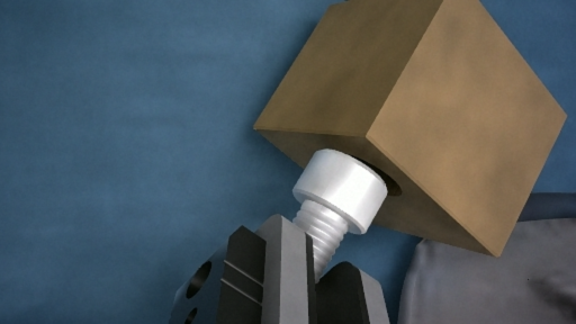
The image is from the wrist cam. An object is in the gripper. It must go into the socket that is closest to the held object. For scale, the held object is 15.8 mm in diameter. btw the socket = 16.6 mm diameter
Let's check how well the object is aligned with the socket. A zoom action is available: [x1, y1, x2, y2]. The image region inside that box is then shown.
[270, 90, 460, 280]
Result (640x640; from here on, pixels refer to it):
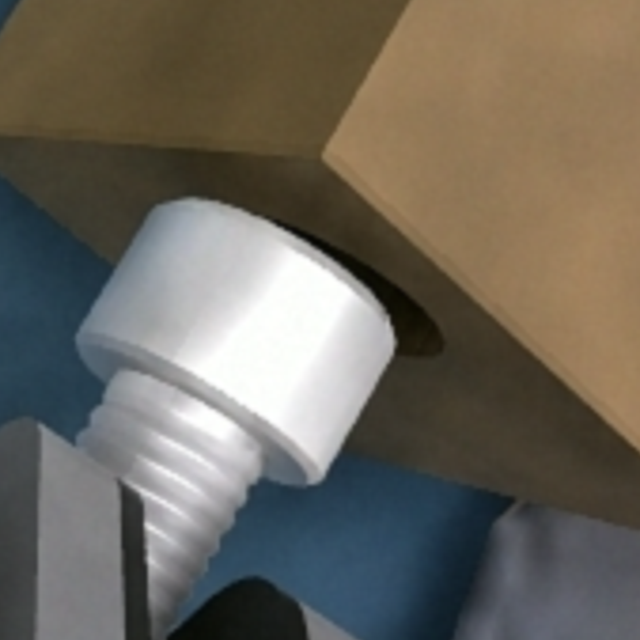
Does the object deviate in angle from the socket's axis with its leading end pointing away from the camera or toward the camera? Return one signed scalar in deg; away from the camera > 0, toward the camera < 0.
0
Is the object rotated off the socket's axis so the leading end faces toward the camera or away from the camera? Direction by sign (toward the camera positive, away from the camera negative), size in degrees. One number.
0
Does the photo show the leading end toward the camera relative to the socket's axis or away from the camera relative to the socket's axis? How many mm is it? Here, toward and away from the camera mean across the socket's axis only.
toward, 8.9 mm
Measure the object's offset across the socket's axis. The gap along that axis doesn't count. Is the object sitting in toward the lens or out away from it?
in
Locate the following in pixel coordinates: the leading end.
(279, 267)
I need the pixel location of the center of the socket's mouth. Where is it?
(321, 285)
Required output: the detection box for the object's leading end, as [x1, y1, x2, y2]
[158, 188, 404, 343]
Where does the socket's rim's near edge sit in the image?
(343, 250)
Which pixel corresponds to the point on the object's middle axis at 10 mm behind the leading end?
(192, 416)
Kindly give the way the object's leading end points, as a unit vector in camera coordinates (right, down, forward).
[0.51, -0.83, 0.23]
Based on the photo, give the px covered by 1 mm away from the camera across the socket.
4.6
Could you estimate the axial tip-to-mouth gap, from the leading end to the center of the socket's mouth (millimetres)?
2.9 mm
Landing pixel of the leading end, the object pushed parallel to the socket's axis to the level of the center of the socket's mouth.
(303, 225)
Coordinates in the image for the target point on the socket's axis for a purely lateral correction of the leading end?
(299, 324)
